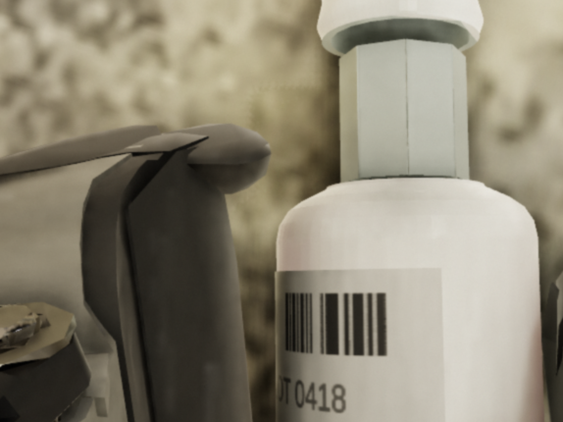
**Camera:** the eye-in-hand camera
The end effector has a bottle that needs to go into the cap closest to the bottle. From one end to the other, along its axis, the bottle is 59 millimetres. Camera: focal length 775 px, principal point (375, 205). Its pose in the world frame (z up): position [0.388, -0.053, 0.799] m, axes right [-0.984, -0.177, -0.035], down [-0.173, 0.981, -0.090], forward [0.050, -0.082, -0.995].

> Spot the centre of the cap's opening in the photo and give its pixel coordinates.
(400, 40)
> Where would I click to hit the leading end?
(402, 58)
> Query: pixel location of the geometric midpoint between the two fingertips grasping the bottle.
(405, 310)
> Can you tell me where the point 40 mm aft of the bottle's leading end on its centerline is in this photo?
(409, 375)
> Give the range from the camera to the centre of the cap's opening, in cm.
10.0 cm
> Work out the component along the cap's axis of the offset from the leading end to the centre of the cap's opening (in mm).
1.7 mm
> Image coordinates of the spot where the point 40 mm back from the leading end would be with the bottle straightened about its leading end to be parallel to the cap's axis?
(412, 374)
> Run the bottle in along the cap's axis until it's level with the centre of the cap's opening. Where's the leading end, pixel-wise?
(402, 45)
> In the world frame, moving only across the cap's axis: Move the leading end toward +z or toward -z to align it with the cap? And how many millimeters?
+z, 1.8 mm
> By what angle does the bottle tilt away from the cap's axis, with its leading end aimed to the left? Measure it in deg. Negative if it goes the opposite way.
-1
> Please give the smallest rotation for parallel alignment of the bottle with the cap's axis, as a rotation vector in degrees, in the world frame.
[0, 0, 1]
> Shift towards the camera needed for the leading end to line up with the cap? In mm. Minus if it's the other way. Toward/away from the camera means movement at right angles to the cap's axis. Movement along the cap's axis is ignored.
1.8
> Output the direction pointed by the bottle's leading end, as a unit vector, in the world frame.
[0.19, -0.98, 0.00]
